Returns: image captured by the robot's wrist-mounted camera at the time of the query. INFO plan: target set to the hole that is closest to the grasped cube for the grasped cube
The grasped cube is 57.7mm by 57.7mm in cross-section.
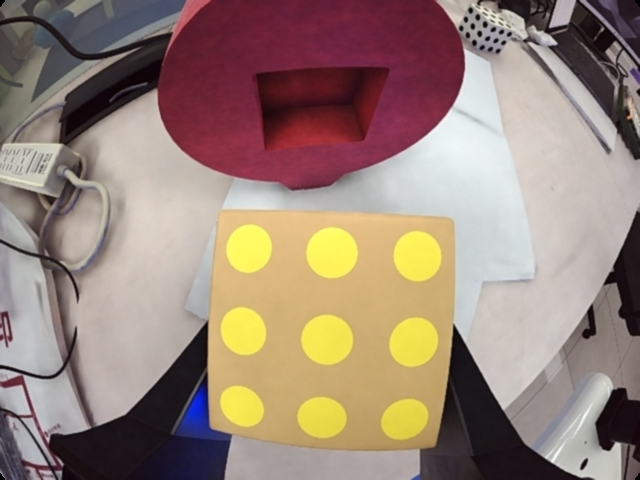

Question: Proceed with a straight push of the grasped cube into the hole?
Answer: No. Tilt the grasped cube's rear end 13° right and 2° towards the camera, pivoting on its leading end. Roll it 9° clockwise, as seen from its rear end. Move the grasped cube 3 mm right and 19 mm away from the camera. Then slide it straight in.
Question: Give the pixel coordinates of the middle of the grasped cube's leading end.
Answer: (337, 234)
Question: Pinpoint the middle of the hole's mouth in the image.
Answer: (319, 112)
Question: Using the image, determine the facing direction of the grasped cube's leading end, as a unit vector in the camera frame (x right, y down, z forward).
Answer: [0.06, -0.98, 0.17]
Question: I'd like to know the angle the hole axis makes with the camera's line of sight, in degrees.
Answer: 50°
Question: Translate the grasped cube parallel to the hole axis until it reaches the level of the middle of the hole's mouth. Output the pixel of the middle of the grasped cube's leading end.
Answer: (307, 86)
